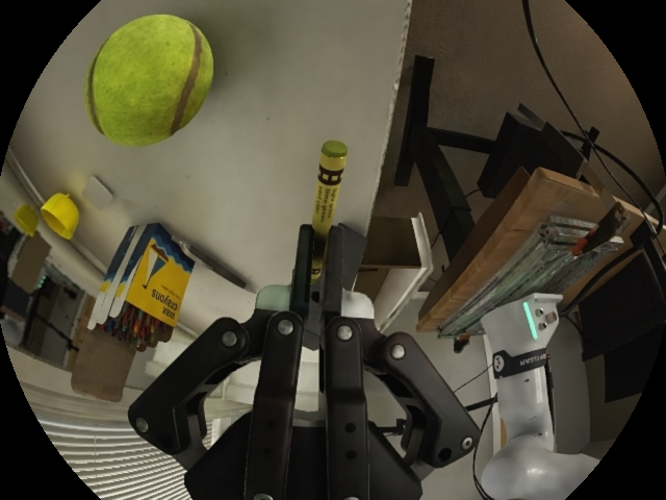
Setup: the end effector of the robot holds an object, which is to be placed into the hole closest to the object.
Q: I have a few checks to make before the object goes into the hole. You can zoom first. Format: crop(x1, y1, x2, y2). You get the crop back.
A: crop(270, 220, 380, 330)
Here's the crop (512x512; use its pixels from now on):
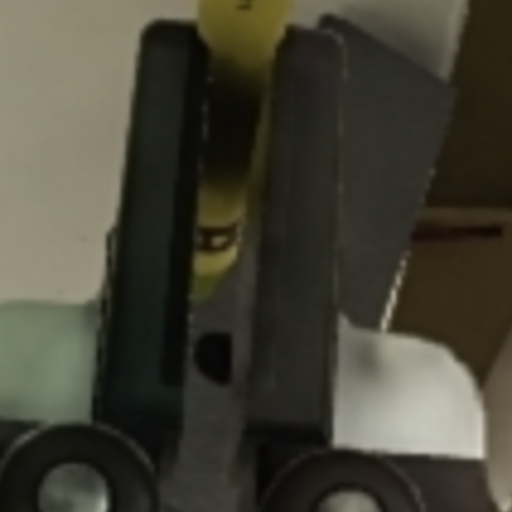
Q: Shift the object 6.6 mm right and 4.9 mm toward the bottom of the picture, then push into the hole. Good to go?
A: No. Swing the object's tail end 16 deg right, pivoting on its leading end. Then make that move, and guide it straight in.
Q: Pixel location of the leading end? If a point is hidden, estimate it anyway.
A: [197, 293]
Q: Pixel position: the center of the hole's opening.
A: [220, 357]
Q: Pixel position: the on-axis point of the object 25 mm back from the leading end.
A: [212, 196]
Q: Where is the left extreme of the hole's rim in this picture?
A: [193, 353]
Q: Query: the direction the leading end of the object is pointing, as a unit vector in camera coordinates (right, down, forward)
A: [-0.14, 0.55, 0.82]
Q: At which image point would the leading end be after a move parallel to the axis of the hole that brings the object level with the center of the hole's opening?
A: [176, 316]
